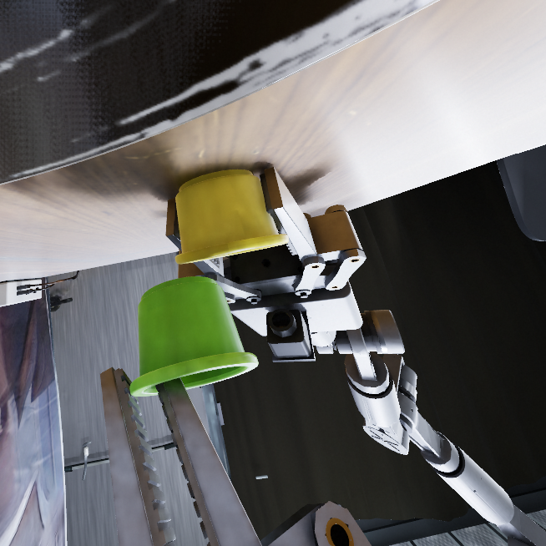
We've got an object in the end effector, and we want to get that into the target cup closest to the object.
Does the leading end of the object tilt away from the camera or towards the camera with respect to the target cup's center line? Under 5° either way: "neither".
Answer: Away
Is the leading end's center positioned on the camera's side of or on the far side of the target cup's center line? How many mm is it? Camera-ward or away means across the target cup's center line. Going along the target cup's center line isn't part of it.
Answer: Hard to tell from this view: probably between 9 mm to the camera's side and 11 mm to the far side. I'd look again from closer, or from another side.
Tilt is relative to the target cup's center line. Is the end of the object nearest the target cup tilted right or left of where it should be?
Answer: left
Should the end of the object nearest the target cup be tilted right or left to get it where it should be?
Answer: right
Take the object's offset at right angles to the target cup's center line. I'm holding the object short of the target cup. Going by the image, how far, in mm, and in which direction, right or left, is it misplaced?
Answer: 28 mm, left
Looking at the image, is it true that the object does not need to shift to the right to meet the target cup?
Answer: No
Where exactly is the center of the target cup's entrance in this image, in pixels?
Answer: (231, 253)
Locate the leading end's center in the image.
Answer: (179, 293)
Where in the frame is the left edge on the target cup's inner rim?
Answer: (185, 262)
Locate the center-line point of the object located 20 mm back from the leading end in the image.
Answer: (188, 340)
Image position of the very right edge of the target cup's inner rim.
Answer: (277, 244)
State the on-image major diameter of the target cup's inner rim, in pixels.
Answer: 94
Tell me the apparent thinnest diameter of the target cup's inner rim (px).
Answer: 1
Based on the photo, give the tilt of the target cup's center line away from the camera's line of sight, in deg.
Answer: 89
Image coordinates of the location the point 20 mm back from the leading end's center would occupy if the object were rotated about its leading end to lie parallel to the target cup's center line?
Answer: (187, 340)
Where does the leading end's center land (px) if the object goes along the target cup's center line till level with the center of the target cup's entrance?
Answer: (174, 264)
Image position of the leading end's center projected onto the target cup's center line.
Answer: (238, 281)
